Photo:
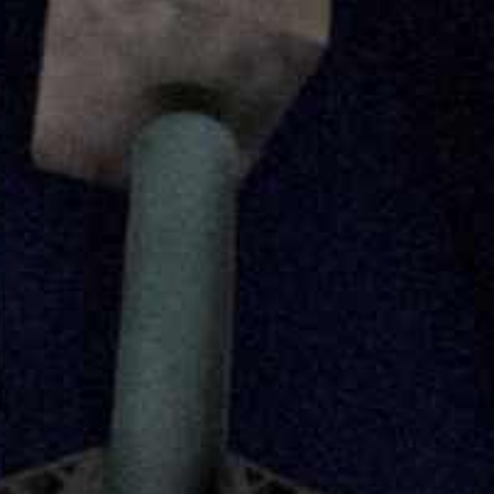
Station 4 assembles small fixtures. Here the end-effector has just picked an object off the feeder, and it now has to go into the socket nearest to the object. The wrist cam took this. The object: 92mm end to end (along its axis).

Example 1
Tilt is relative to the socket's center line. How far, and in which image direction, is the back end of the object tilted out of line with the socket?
7° to the right
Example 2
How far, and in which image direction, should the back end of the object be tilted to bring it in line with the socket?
7° to the left
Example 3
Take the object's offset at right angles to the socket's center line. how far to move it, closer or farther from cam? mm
closer, 2 mm
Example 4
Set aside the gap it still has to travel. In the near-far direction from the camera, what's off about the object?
It's too far from the camera.
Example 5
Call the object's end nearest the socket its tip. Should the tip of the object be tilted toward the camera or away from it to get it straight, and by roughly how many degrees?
Away from the camera, 6°
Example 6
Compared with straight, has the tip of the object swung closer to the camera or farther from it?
closer
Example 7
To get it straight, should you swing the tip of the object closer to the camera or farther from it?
farther
